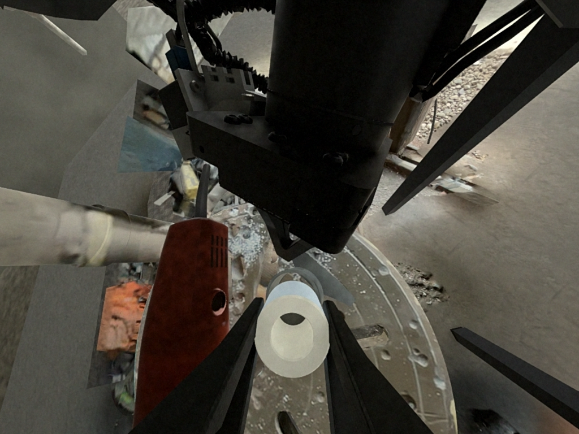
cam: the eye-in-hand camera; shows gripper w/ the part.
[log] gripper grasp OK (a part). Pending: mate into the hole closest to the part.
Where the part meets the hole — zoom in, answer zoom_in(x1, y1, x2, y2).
zoom_in(250, 240, 370, 360)
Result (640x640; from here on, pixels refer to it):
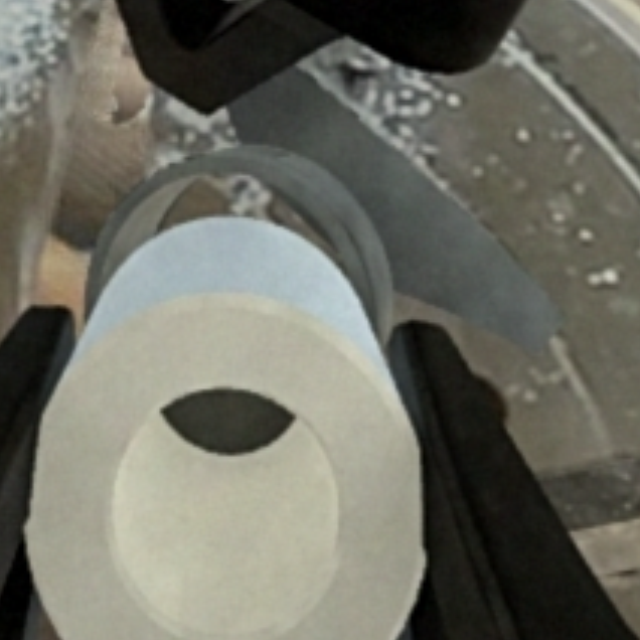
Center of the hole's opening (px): x=222, y=313
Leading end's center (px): x=229, y=364
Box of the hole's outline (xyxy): [98, 171, 356, 463]
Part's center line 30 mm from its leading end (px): x=225, y=499
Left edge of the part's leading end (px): x=86, y=366
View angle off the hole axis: 20°
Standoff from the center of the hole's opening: 8.1 mm
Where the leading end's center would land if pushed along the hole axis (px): x=245, y=346

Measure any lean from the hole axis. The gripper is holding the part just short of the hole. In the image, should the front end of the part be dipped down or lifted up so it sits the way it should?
down

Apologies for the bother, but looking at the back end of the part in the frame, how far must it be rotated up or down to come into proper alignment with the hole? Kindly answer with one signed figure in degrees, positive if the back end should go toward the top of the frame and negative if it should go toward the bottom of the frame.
+5°

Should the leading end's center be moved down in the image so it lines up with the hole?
No

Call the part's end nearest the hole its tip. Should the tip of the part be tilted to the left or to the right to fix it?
The tip should be tilted to the right.

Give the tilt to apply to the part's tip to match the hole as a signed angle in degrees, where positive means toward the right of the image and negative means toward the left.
+14°
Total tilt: 15°
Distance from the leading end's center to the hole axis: 4.8 mm
